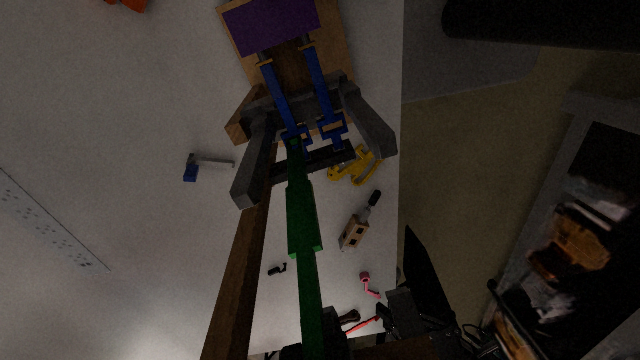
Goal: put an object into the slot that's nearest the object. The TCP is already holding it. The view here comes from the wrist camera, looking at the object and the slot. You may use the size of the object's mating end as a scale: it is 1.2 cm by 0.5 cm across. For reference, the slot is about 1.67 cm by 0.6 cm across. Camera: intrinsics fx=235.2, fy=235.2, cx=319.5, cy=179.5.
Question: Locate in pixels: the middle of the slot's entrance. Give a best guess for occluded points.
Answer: (296, 139)
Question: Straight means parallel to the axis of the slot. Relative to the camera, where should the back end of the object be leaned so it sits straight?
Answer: Toward the camera
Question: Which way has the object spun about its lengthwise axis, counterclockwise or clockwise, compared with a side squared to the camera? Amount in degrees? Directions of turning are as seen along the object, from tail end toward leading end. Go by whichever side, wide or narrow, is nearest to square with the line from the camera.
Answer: 17.4° counterclockwise
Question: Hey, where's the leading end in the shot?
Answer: (293, 136)
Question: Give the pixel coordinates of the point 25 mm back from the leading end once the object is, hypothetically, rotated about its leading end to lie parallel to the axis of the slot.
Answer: (293, 150)
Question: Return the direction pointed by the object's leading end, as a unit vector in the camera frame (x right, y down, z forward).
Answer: [-0.14, -0.66, 0.74]
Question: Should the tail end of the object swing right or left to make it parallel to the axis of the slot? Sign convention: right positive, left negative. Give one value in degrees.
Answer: -3.3
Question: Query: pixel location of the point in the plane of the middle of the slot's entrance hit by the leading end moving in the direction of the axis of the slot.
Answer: (293, 136)
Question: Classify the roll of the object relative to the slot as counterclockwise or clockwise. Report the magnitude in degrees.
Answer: 0.7° counterclockwise
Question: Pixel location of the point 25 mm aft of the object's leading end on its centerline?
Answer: (295, 155)
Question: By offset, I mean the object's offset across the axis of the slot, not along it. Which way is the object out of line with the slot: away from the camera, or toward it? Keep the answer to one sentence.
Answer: It is out of line toward the camera.
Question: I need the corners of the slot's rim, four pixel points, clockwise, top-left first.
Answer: (284, 139), (305, 132), (308, 140), (288, 147)
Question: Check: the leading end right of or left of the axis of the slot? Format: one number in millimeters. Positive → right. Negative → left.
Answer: -2.4
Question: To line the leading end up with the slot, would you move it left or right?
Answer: Right
